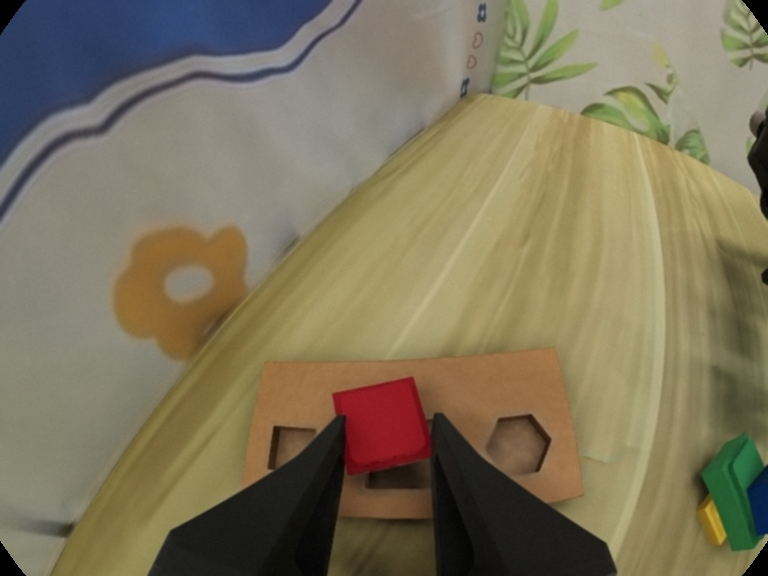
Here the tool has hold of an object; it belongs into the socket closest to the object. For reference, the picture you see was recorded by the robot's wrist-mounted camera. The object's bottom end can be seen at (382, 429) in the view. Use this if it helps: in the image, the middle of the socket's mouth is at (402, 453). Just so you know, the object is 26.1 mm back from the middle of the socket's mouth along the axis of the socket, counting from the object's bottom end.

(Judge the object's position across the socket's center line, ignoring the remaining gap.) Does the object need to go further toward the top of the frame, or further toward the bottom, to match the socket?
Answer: Further toward the bottom
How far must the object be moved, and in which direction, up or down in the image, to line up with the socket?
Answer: 6.0 mm down
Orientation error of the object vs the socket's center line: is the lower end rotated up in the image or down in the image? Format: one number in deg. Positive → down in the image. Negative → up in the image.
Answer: -3.3
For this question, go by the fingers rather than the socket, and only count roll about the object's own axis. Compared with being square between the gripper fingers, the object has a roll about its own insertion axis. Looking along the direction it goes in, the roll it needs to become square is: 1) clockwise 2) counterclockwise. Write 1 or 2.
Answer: 1
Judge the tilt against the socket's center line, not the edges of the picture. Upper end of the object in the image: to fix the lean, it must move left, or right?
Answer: left
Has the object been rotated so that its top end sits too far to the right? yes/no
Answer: yes
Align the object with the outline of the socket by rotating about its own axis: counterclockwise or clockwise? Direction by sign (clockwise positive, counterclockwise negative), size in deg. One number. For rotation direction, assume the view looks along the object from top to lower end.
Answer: 14.1
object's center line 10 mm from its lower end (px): (382, 424)
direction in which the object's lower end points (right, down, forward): [0.00, 0.59, 0.81]
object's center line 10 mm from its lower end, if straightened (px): (378, 422)
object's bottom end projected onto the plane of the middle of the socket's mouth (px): (390, 442)
